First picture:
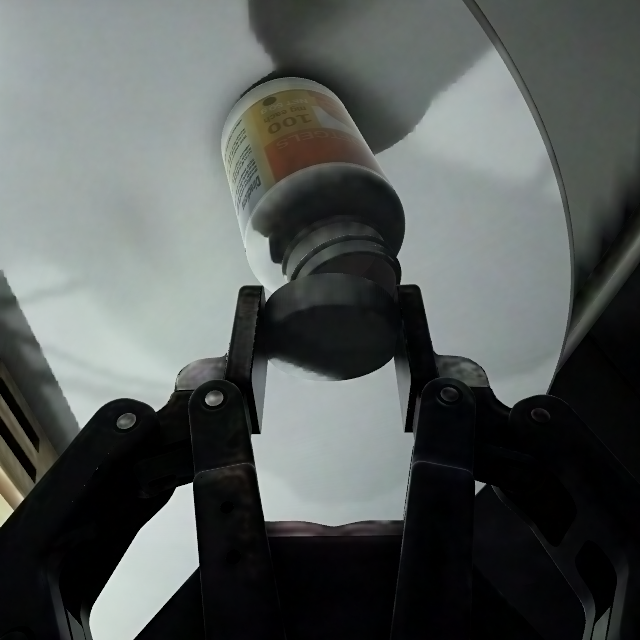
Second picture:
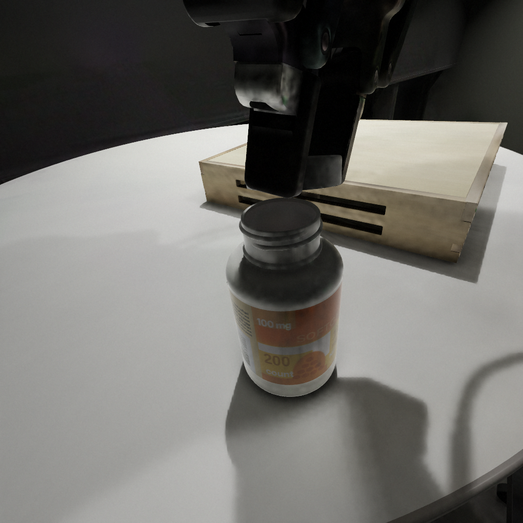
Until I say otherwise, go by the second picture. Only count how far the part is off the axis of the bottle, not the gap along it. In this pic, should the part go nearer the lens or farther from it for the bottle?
Nearer
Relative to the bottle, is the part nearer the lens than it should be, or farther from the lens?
Farther
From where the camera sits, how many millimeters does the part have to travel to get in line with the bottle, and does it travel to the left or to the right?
6 mm, to the left
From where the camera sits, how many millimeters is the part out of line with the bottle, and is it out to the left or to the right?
6 mm, to the right
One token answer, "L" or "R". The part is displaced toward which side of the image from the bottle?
R
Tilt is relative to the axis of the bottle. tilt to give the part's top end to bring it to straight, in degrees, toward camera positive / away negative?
+14°
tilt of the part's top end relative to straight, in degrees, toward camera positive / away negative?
-14°
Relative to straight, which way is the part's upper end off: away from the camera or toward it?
Its upper end is off away from the camera.
